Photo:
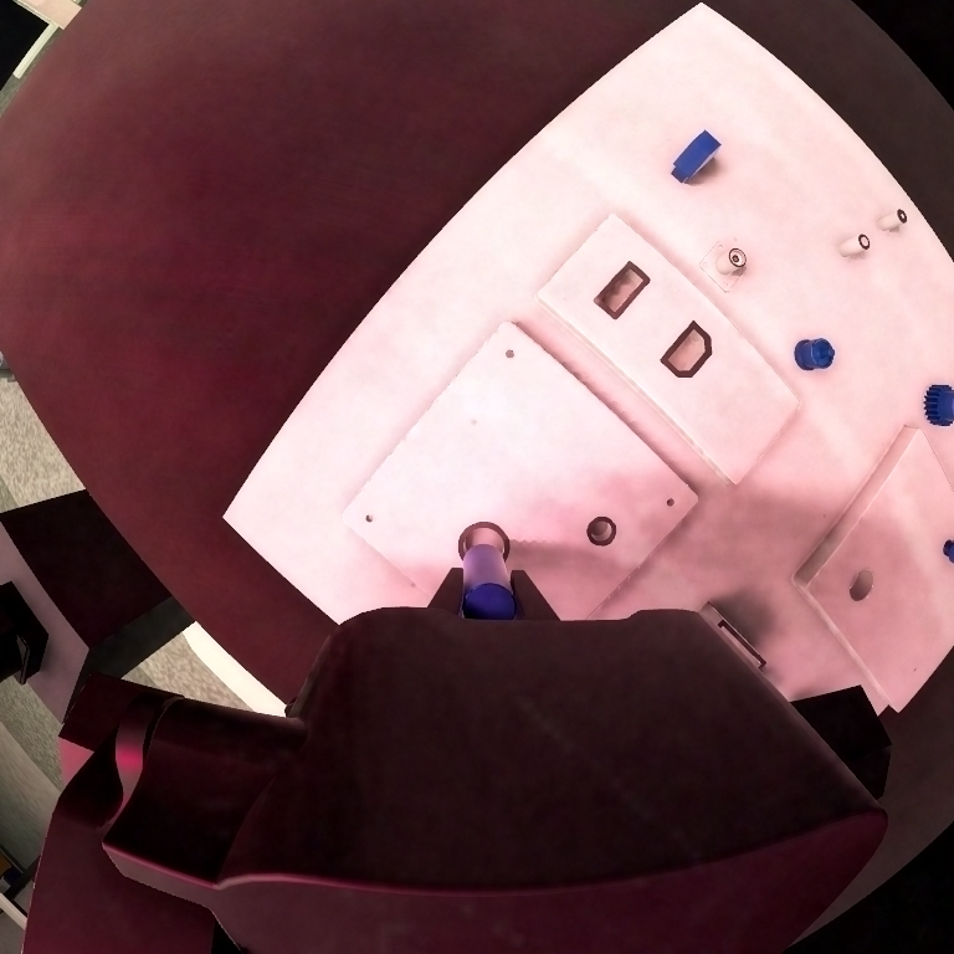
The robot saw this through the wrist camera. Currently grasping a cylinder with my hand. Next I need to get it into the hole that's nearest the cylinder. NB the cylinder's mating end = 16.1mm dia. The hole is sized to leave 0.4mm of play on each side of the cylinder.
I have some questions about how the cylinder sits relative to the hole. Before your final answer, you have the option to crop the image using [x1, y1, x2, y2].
[410, 490, 560, 640]
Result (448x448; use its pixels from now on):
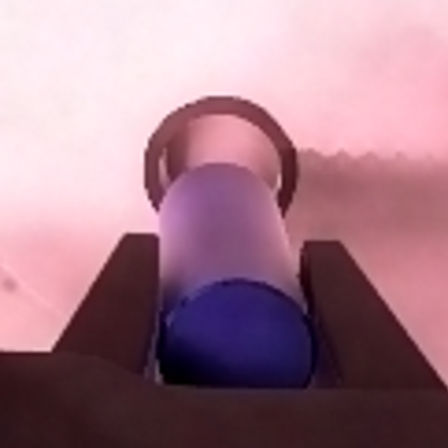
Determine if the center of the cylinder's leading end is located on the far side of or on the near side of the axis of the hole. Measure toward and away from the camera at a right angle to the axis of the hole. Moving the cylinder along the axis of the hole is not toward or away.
Far side
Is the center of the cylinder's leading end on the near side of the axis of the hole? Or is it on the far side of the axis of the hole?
Far side
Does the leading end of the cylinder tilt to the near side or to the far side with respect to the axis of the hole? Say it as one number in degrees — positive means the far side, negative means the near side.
5
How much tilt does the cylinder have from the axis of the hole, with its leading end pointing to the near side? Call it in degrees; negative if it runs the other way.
-5
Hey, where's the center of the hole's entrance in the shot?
[220, 173]
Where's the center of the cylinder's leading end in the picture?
[218, 219]
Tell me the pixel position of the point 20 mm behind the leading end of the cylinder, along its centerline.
[224, 265]
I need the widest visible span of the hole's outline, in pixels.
122
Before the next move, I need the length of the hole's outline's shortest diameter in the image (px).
115
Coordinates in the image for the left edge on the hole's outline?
[160, 161]
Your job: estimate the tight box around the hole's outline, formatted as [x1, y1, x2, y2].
[160, 114, 281, 230]
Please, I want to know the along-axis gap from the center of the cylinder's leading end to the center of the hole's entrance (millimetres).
12.1
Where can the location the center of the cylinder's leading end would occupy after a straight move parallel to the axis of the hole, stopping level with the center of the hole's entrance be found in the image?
[224, 190]
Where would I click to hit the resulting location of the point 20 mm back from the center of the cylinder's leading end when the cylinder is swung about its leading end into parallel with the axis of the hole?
[208, 275]
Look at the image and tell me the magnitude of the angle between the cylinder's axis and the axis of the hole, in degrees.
7
